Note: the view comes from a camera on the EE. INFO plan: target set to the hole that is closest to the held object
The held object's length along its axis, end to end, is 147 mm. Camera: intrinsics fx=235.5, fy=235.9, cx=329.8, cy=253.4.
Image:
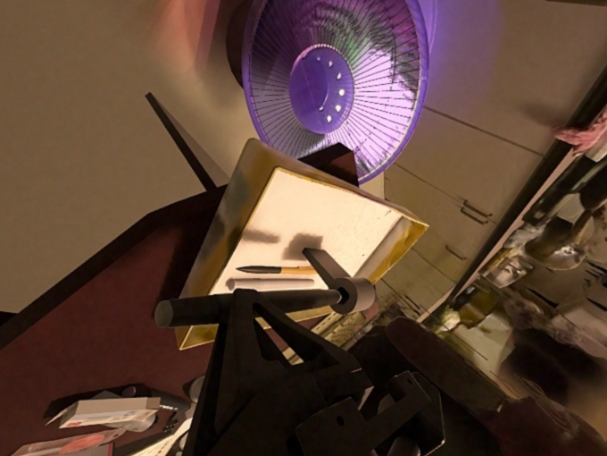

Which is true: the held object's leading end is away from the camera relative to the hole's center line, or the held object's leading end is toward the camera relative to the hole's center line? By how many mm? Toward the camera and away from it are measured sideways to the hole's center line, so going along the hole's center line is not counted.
toward, 6 mm

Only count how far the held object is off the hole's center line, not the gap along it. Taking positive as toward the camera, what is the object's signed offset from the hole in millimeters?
+6 mm
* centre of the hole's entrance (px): [341, 295]
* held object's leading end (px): [336, 296]
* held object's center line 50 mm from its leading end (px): [301, 300]
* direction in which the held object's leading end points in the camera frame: [0.59, 0.09, 0.80]
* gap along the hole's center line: 18 mm
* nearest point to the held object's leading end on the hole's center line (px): [331, 297]
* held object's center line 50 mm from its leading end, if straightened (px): [301, 301]
